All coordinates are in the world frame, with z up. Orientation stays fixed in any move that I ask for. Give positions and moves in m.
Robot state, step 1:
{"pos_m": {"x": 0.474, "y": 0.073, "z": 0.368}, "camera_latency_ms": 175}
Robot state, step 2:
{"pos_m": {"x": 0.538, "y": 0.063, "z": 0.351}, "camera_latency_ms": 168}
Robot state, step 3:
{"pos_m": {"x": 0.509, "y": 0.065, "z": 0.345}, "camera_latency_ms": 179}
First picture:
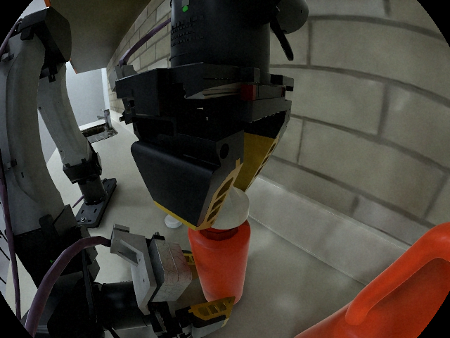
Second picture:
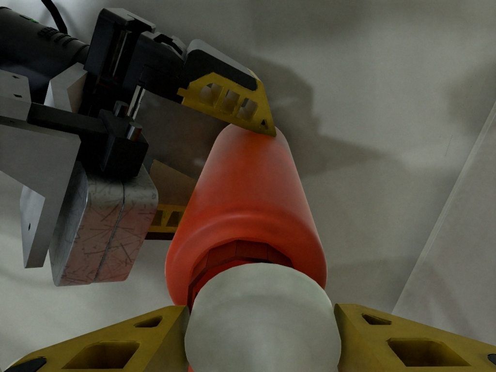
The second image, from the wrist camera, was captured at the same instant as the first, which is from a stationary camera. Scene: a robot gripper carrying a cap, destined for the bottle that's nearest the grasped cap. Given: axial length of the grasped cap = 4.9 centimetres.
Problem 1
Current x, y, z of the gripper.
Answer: {"x": 0.509, "y": 0.065, "z": 0.345}

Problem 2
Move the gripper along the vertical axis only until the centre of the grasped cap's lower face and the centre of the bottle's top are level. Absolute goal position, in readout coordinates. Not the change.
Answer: {"x": 0.509, "y": 0.065, "z": 0.342}

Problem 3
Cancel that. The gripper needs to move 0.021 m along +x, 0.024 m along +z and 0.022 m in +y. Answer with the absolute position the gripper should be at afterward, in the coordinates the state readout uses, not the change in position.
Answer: {"x": 0.530, "y": 0.087, "z": 0.369}

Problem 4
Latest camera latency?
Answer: 179 ms

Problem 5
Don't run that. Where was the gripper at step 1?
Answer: {"x": 0.474, "y": 0.073, "z": 0.368}
